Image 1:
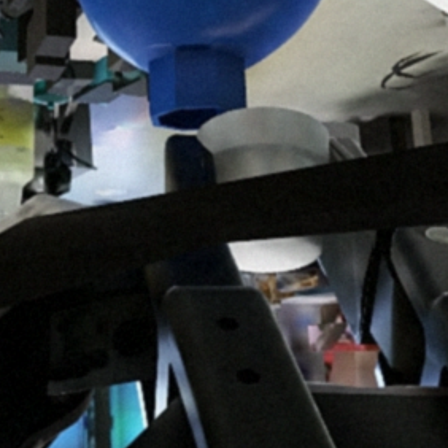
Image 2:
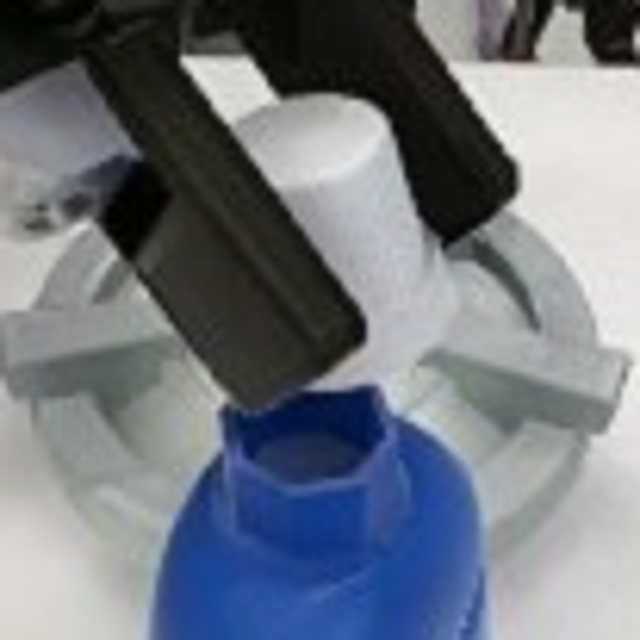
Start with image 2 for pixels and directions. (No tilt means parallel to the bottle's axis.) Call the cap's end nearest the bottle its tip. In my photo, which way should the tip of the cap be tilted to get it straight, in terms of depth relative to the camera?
Away from the camera

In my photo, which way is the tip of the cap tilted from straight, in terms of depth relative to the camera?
Toward the camera

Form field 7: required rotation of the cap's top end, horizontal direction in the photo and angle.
Right, 13°

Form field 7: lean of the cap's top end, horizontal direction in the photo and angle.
Left, 13°

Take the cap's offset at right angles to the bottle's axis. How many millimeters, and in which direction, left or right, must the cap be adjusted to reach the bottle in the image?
4.0 mm, left

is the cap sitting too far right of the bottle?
yes

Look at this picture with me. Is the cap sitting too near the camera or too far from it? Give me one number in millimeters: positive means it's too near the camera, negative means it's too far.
-11.2 mm

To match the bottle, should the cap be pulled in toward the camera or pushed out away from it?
Pulled in

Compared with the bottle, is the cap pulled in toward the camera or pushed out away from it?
Pushed out
